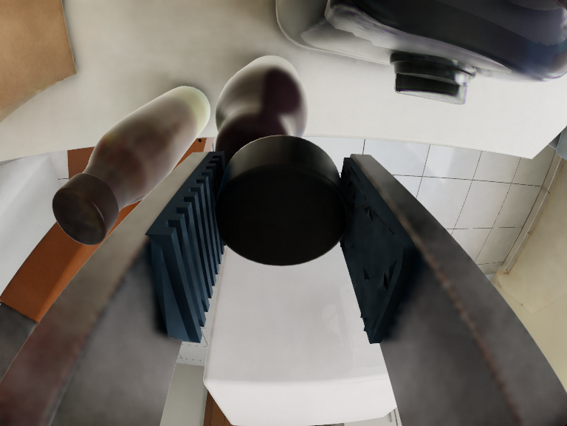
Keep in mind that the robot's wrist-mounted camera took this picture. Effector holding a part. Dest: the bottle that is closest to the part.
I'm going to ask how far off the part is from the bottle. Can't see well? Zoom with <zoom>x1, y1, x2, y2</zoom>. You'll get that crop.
<zoom>170, 100, 370, 300</zoom>
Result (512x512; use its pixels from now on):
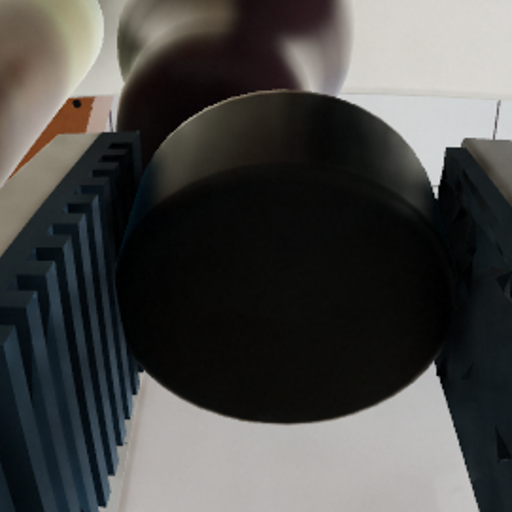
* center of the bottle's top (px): (207, 151)
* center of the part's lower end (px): (285, 223)
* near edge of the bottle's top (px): (215, 71)
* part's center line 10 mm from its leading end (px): (285, 285)
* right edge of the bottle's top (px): (291, 160)
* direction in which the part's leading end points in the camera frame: [0.00, -0.66, 0.75]
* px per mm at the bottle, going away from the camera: 7.1
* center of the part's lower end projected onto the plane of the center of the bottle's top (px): (285, 153)
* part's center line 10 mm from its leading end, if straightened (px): (285, 276)

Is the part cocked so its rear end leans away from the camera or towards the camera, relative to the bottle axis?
away

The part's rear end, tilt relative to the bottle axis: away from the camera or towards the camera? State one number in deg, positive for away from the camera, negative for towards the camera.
6

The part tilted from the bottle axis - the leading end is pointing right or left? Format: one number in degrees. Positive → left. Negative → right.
1
